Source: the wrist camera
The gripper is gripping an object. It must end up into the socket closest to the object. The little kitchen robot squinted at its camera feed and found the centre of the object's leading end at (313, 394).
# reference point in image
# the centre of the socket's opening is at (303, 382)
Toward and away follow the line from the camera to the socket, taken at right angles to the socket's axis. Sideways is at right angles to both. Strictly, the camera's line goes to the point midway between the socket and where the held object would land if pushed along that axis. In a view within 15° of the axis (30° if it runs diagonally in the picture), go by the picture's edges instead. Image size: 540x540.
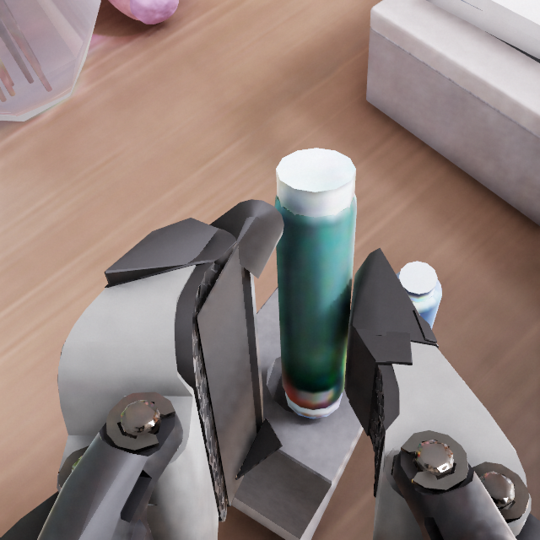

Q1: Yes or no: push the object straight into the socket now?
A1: No. Tilt the object's rear end 13° right, pivoting on its leading end. Shift the object 3.6 mm left and 4.3 mm farther from the camera. Then guide it straight in.
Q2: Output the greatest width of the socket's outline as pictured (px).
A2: 75
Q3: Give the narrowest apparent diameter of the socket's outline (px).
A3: 61
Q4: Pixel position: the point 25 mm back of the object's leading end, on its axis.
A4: (314, 327)
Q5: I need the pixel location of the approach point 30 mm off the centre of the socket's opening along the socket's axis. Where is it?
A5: (330, 312)
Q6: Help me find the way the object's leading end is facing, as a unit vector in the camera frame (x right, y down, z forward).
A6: [0.04, 0.74, 0.67]
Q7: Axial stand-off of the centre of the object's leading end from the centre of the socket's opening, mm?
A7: 3.2 mm
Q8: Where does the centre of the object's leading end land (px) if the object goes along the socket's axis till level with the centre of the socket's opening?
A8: (310, 401)
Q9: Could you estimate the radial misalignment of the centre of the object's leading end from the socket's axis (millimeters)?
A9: 5.6
